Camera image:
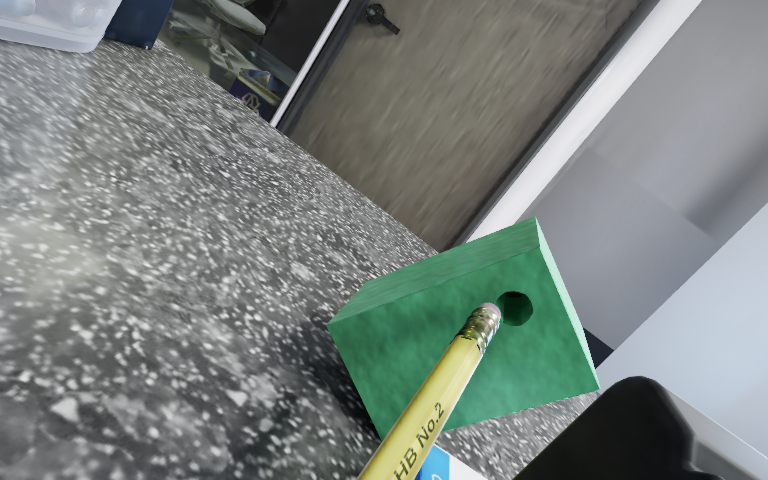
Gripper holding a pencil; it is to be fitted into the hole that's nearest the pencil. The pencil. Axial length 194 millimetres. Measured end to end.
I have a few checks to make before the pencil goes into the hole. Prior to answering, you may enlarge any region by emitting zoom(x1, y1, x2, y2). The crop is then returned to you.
zoom(430, 260, 570, 400)
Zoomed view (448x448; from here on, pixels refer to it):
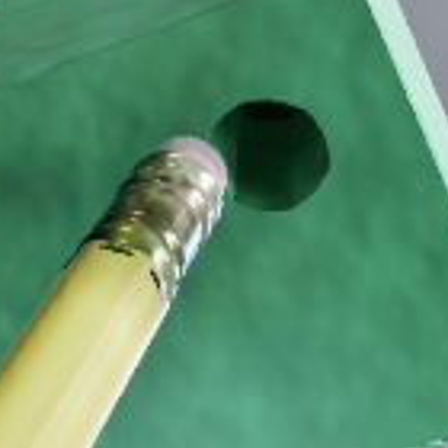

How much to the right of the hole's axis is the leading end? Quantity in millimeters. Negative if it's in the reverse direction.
-6

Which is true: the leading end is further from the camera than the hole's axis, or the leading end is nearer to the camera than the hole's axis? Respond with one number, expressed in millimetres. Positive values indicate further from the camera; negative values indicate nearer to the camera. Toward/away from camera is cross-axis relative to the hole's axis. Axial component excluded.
0

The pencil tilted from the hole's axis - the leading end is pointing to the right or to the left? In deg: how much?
right, 11 degrees

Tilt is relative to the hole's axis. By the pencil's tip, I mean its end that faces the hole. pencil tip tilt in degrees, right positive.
11

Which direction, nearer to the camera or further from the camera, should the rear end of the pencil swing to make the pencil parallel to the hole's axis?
nearer

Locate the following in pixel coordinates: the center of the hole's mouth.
x=266, y=156

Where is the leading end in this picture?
x=190, y=168

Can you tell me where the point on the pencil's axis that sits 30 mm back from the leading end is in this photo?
x=67, y=363

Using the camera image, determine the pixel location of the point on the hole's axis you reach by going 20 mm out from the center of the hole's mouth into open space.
x=263, y=256

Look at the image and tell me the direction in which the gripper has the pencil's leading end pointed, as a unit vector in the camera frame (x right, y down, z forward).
[0.44, -0.30, 0.85]

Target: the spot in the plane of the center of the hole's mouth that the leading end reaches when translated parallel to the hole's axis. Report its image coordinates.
x=193, y=150

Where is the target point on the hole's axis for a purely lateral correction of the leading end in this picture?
x=266, y=175
